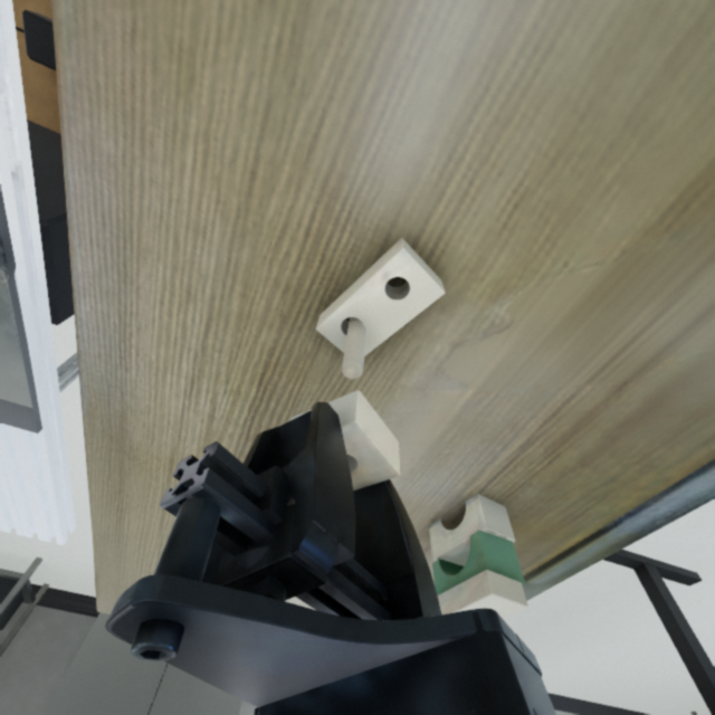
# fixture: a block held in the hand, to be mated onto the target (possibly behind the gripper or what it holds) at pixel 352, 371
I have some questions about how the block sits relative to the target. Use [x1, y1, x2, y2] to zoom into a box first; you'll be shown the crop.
[280, 350, 430, 500]
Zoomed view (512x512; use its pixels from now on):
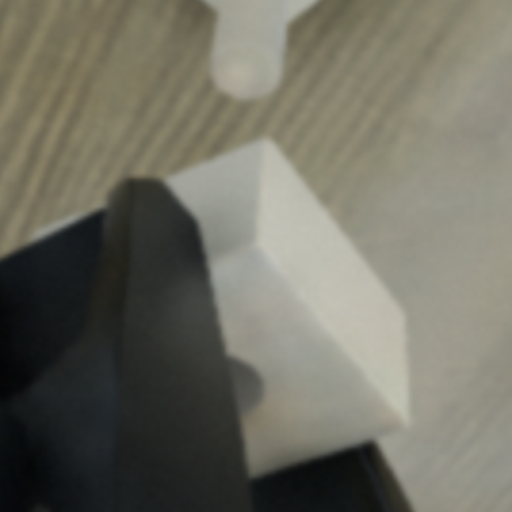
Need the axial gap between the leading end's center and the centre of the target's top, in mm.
28.8
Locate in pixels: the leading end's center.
x=224, y=272
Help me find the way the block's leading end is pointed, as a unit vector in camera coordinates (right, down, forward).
[0.06, -0.58, 0.81]
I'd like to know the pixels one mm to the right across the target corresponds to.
8.0
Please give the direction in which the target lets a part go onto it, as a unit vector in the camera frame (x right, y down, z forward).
[0.06, -0.58, 0.81]
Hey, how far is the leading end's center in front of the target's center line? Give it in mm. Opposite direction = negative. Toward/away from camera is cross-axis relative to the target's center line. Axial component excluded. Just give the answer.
-4.8
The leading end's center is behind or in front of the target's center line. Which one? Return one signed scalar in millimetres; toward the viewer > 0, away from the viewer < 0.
-4.8
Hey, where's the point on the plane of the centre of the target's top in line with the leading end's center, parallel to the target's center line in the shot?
x=243, y=104
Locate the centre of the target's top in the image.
x=245, y=74
